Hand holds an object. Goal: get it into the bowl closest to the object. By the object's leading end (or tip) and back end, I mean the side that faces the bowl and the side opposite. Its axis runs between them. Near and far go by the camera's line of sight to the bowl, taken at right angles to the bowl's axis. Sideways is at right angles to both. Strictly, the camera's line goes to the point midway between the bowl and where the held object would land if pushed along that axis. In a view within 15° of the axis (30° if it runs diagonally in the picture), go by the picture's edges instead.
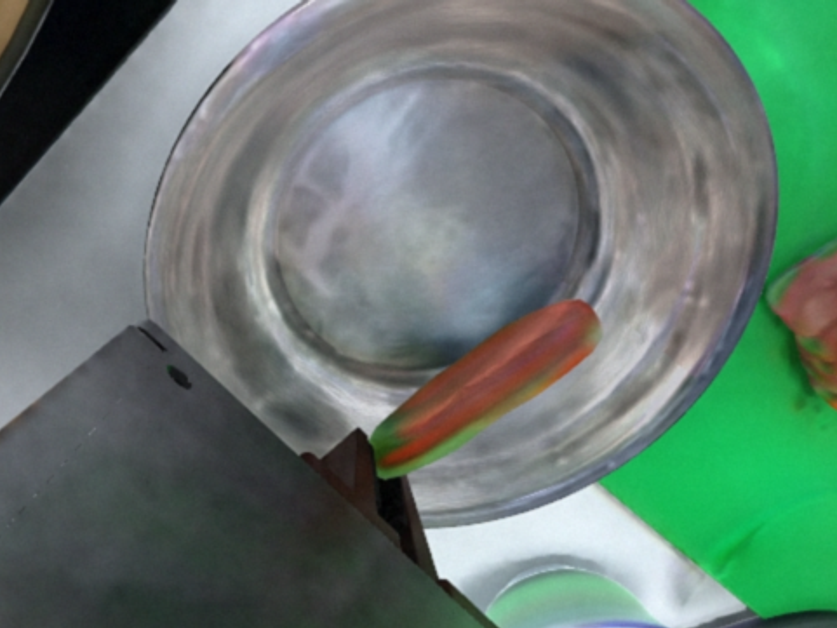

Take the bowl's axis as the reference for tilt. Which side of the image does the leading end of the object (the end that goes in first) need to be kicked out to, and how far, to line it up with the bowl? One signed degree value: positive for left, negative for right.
4.5°
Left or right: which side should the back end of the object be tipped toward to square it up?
Right
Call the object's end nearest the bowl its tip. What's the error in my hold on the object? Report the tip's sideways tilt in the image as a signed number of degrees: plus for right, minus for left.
4.5°
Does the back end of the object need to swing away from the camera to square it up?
No
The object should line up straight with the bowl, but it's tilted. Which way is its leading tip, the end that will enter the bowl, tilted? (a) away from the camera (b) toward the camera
b
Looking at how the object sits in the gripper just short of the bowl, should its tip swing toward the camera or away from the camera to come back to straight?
Its tip should swing 4.3° away from the camera.
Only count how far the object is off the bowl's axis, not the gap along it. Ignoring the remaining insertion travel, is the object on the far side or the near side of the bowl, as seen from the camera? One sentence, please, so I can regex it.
It is on the near side.
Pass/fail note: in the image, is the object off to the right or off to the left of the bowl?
Off to the left
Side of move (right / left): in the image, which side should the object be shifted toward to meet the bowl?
Right
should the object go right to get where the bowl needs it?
yes
